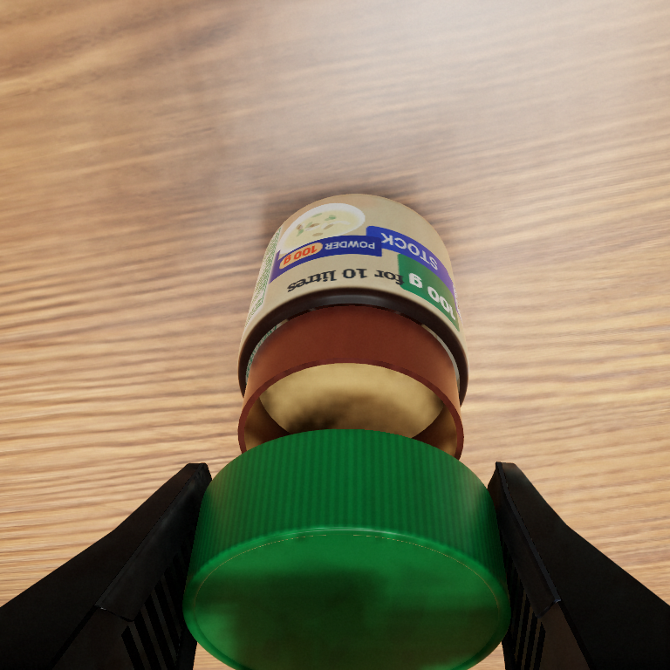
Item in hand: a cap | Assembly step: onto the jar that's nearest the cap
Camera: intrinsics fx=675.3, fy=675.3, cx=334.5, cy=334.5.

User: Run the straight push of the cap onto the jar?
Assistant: Yes. It's lined up and straight, so guide it straight on.

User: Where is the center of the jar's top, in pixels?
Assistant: (350, 443)

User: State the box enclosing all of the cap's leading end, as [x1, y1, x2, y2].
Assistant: [200, 428, 496, 604]

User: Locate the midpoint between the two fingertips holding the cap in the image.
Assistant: (347, 481)

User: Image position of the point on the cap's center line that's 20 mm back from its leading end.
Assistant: (345, 610)

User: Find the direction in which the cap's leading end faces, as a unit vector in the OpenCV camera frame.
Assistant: [0.03, -0.63, 0.77]

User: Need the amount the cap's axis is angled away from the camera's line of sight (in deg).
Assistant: 55°

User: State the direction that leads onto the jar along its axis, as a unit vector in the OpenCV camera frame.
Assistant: [0.05, -0.62, 0.78]

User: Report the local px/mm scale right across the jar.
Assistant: 3.8

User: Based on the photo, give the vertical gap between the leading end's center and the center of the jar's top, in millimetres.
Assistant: 26.4 mm

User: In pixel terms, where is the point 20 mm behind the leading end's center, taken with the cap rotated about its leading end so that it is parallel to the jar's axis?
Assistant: (344, 610)

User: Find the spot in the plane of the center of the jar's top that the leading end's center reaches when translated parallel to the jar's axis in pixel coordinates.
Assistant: (350, 443)
